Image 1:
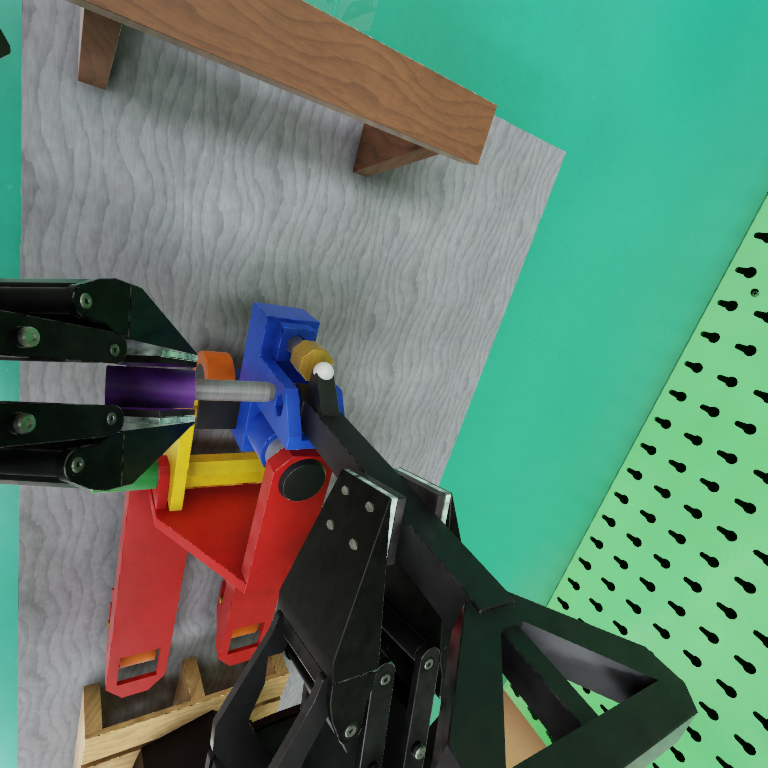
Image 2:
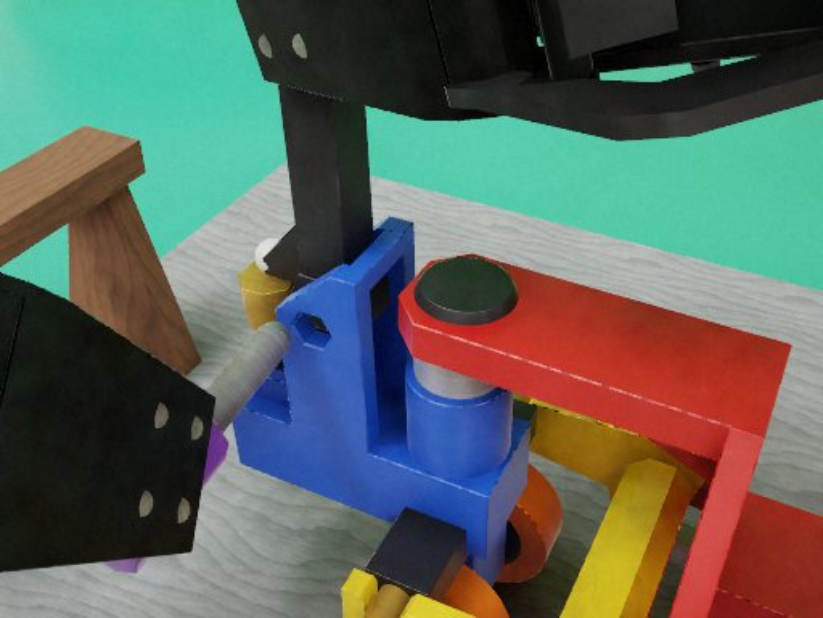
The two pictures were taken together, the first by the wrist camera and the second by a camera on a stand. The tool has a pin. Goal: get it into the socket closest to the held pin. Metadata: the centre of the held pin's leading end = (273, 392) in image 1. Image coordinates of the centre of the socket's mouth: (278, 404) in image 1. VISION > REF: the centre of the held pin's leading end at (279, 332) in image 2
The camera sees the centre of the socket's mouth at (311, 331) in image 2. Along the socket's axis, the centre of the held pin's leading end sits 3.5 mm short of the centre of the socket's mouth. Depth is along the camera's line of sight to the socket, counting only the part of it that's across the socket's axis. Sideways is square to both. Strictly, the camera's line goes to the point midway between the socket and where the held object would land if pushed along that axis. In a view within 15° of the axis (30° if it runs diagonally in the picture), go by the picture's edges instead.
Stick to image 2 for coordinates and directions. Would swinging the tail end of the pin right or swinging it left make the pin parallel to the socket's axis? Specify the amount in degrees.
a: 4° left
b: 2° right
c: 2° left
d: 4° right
a
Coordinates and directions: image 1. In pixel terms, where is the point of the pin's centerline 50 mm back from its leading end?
(132, 387)
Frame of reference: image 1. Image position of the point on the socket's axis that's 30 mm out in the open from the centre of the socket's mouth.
(202, 402)
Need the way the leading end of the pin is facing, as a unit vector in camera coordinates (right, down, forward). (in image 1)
[0.87, 0.04, 0.49]
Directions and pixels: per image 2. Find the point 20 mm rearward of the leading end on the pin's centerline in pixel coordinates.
(227, 395)
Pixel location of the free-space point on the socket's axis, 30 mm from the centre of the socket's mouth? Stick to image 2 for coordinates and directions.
(227, 421)
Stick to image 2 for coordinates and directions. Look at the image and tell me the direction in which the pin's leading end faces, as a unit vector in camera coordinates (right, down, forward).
[0.43, -0.61, 0.66]
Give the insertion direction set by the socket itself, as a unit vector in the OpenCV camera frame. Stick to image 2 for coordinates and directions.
[0.46, -0.55, 0.69]
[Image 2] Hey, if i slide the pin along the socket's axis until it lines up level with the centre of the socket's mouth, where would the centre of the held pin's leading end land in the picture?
(288, 322)
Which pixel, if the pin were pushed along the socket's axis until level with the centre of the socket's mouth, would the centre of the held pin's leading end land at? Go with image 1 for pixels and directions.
(281, 392)
